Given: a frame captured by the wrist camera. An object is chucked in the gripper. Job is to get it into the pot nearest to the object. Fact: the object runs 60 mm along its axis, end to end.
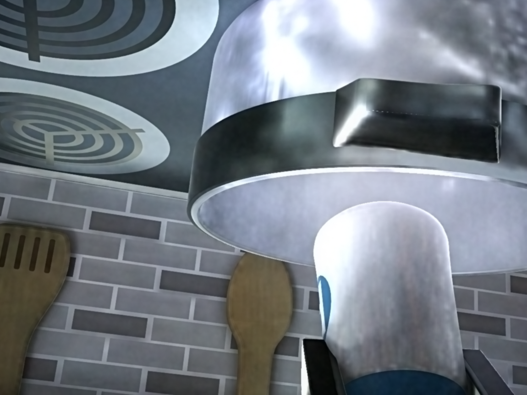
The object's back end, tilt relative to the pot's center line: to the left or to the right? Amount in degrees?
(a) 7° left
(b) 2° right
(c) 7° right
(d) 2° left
c
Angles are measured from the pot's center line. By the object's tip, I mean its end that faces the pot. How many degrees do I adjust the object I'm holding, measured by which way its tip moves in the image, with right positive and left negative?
7°
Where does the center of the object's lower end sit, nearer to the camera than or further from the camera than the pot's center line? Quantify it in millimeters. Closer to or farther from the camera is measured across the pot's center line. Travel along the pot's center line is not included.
Nearer, 28.4 mm
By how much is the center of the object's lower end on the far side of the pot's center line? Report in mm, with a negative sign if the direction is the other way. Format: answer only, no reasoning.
-28.4
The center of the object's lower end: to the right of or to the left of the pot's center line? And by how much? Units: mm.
Left, 2.3 mm
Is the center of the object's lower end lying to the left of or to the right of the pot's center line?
Left
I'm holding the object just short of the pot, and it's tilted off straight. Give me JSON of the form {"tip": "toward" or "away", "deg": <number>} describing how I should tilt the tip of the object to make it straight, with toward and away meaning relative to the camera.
{"tip": "toward", "deg": 26}
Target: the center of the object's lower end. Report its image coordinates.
[378, 239]
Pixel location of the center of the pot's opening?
[386, 236]
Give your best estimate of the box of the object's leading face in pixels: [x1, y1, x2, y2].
[316, 197, 442, 277]
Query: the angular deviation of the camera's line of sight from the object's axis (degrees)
51°
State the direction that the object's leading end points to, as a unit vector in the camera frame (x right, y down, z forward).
[0.05, -0.71, 0.71]
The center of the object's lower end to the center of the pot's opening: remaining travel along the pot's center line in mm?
8.4 mm
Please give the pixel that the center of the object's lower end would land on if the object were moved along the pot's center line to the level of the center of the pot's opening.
[379, 209]
